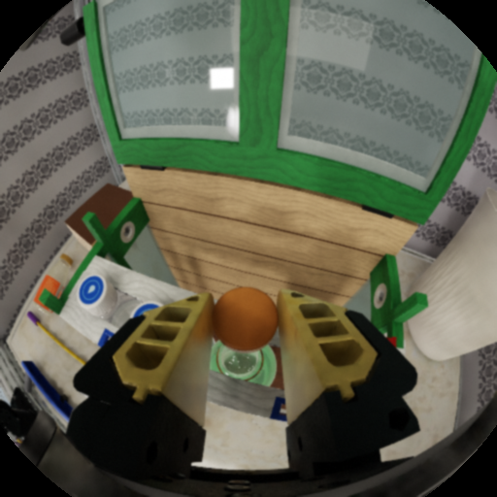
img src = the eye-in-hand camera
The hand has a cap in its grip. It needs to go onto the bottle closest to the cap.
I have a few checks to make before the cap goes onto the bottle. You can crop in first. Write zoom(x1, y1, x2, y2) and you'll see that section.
zoom(160, 250, 310, 400)
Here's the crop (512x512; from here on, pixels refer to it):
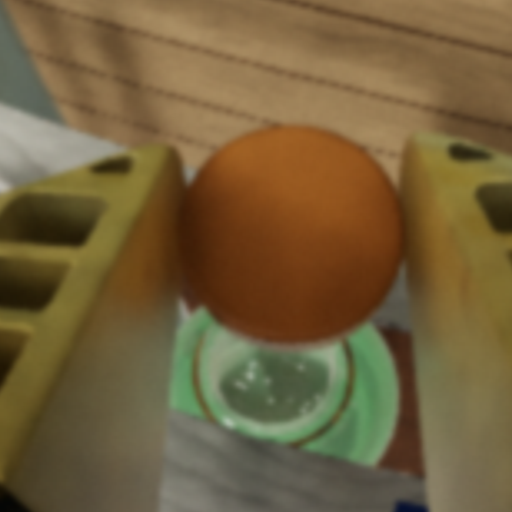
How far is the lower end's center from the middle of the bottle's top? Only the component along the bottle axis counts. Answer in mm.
Hard to tell from nearly end-on: roughly 14 to 28 mm. A side view would settle it.
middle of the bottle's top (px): (271, 362)
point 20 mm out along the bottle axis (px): (269, 343)
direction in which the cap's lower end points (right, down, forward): [0.00, 0.53, 0.85]
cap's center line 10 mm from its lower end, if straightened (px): (292, 225)
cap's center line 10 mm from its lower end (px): (291, 233)
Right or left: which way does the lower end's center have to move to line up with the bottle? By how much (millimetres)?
3.1 mm left
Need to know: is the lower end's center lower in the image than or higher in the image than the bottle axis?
higher
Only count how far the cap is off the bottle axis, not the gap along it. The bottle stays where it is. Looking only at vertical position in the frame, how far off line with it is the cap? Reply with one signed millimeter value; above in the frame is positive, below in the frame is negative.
+13.0 mm
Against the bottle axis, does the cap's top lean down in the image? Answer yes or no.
yes
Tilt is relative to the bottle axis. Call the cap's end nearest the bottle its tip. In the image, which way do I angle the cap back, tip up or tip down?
Tip down
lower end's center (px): (292, 248)
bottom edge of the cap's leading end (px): (291, 352)
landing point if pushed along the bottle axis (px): (290, 291)
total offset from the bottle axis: 13.3 mm
